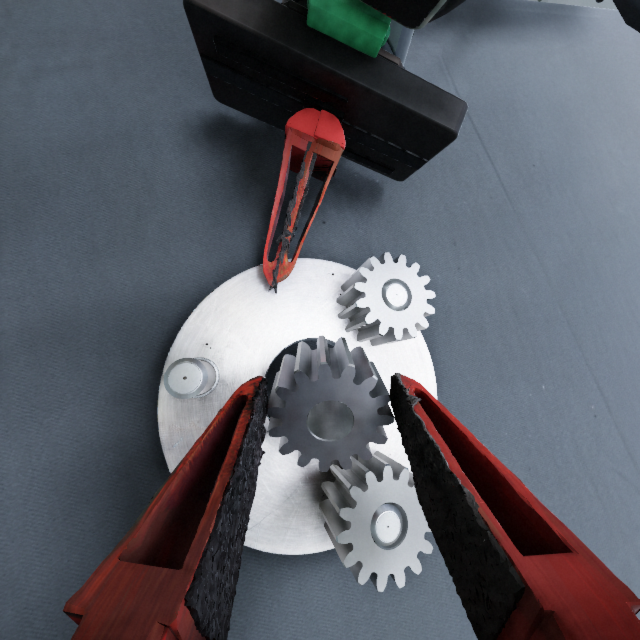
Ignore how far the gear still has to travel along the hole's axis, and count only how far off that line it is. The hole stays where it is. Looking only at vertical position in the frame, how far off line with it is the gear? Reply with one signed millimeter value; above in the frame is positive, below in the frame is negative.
+4 mm
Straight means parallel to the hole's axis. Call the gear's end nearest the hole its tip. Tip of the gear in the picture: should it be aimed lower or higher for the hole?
lower
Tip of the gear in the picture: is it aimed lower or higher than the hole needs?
higher
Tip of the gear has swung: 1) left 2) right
2
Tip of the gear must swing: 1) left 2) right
1
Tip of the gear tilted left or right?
Right
